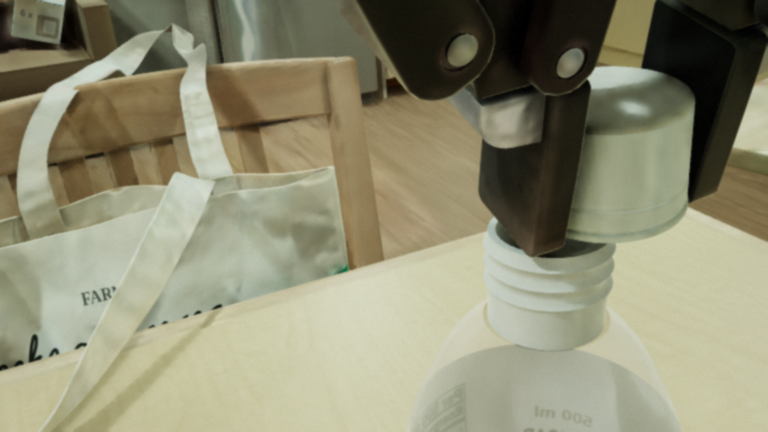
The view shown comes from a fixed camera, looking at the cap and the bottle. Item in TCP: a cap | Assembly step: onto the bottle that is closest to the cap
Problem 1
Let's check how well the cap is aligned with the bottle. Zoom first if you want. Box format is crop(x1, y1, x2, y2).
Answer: crop(340, 10, 750, 420)
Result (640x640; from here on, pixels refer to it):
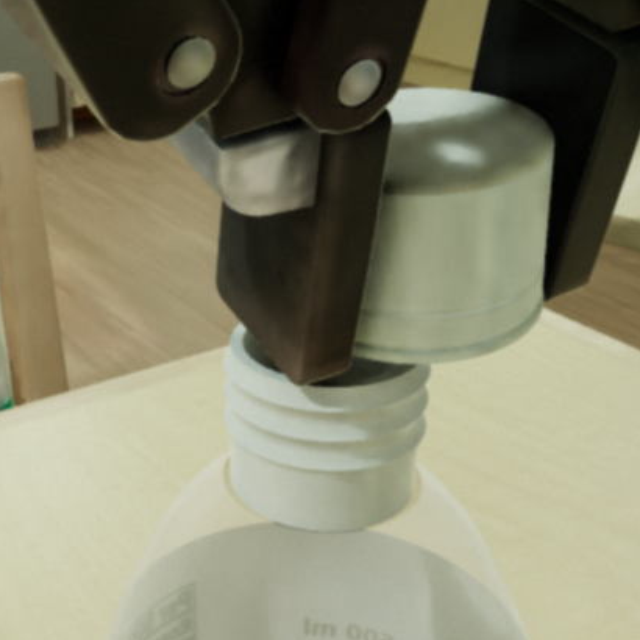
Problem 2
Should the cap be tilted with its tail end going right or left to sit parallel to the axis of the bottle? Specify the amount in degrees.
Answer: right, 2°
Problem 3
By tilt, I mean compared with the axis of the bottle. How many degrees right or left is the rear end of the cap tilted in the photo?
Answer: 2° left.
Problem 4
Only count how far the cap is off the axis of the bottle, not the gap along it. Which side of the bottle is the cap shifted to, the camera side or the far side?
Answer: The far side, 4.4 mm.
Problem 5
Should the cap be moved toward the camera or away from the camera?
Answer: toward the camera
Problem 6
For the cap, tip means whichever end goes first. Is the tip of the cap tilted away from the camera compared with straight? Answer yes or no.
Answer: yes
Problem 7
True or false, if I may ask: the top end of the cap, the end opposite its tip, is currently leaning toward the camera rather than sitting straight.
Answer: True
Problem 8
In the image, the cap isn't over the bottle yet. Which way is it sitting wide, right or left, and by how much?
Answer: Right, 10.3 mm
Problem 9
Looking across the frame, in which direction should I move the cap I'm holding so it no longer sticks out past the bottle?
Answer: To the left.
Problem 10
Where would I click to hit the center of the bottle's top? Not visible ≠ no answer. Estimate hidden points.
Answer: [325, 341]
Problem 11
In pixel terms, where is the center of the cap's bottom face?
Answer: [409, 297]
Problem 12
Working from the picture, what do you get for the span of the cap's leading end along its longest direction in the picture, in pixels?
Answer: 258 px
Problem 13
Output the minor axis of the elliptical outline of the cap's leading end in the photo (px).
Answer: 125 px
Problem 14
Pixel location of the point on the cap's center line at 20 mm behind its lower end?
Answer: [415, 156]
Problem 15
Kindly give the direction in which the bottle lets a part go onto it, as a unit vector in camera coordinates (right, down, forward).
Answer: [0.06, 0.90, 0.42]
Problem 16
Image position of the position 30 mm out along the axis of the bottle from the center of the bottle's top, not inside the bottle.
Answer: [334, 118]
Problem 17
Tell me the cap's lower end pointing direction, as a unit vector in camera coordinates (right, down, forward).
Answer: [0.12, 0.85, 0.51]
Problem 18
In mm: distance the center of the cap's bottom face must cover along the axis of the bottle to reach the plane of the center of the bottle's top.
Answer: 4.9 mm
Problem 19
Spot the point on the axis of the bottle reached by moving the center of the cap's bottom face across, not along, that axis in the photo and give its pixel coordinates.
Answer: [327, 307]
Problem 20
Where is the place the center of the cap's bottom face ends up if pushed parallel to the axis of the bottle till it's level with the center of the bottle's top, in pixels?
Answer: [407, 331]
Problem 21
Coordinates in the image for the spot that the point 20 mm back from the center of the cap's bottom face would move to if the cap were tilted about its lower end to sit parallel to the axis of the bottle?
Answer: [420, 149]
